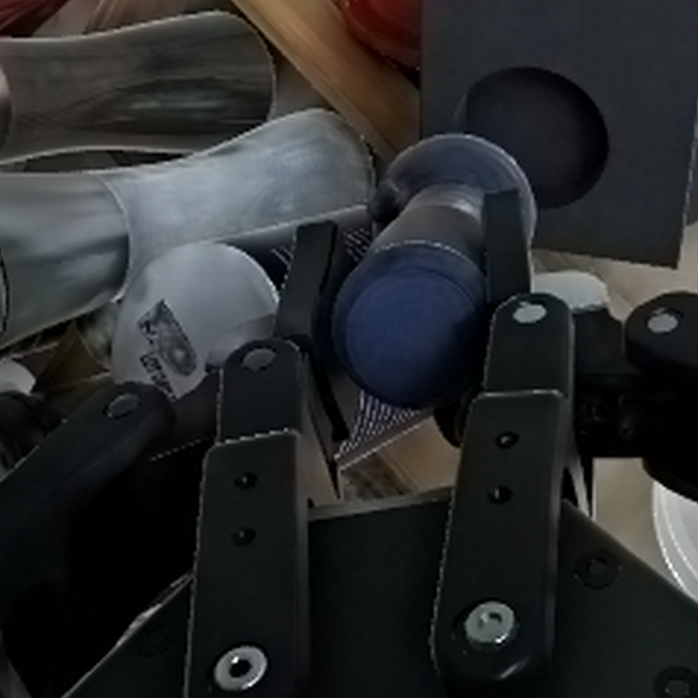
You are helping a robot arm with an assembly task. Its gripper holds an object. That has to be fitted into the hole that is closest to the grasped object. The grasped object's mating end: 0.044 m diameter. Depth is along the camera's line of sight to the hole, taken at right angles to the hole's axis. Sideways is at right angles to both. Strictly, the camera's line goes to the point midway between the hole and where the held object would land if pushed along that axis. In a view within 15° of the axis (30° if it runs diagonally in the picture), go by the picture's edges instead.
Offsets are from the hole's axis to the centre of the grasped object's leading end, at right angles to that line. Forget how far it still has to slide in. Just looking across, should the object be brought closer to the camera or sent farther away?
closer
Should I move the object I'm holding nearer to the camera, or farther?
I should move it nearer.
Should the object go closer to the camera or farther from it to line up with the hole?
Closer
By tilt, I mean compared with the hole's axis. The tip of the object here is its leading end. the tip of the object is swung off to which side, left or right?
left
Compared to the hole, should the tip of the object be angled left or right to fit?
Right.
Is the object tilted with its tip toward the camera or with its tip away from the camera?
It's tilted 25.5° with its tip away from the camera.
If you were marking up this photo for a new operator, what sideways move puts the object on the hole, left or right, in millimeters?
Right, 10.8 mm
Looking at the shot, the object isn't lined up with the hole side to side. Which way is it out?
Left
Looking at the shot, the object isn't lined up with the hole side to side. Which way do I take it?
Right
